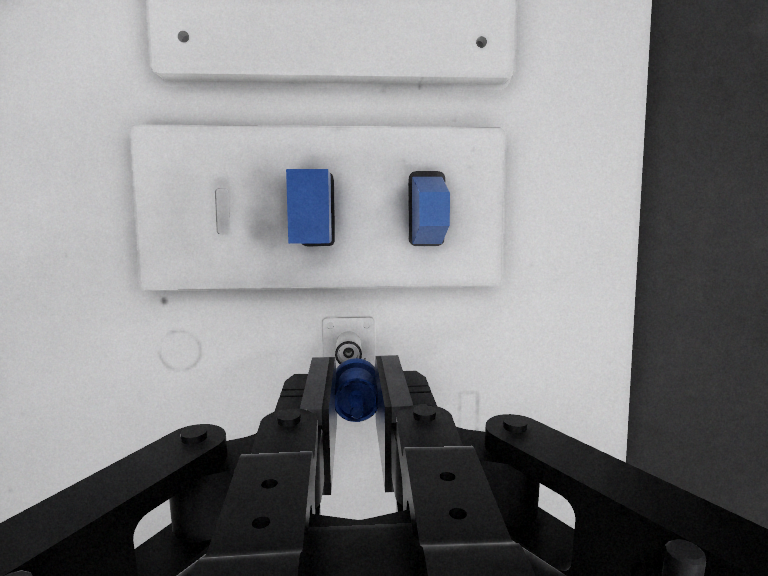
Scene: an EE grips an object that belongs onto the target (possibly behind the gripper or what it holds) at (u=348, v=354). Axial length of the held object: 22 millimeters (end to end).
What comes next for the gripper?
Tilt the object's tail end 6° closer to the camera, pivoting on its leading end. Move the object 2.2 mm left and 7.1 mm closer to the camera. Then slide it straight on.
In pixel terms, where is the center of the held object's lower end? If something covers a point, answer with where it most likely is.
(355, 379)
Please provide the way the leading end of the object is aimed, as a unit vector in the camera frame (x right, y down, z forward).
[-0.06, -0.22, 0.97]
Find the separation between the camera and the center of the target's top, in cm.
16.4 cm
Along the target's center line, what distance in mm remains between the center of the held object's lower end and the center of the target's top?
Unclear when looking along the axis: probably 0 to 10 mm. A side view would help.
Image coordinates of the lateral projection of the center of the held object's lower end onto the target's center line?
(348, 357)
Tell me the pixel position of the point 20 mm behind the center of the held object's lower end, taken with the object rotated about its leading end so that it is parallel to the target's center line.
(356, 401)
